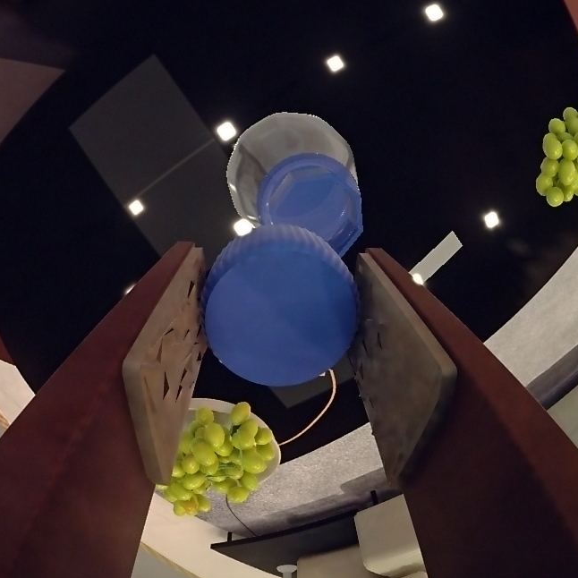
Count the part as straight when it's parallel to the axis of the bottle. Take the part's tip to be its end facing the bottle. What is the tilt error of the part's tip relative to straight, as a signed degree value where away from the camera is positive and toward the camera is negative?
+5°

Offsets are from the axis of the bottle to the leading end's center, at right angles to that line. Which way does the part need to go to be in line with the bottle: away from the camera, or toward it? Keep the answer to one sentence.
It needs to go toward the camera.

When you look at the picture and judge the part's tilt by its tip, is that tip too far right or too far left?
The tip is too far left.

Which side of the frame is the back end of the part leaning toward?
Right

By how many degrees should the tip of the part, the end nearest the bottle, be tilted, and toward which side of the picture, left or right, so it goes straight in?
2° to the right

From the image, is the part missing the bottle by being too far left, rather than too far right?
Yes

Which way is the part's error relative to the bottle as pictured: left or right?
Left

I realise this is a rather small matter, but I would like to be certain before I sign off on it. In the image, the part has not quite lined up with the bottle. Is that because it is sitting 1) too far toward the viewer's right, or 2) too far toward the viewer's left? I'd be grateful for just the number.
2
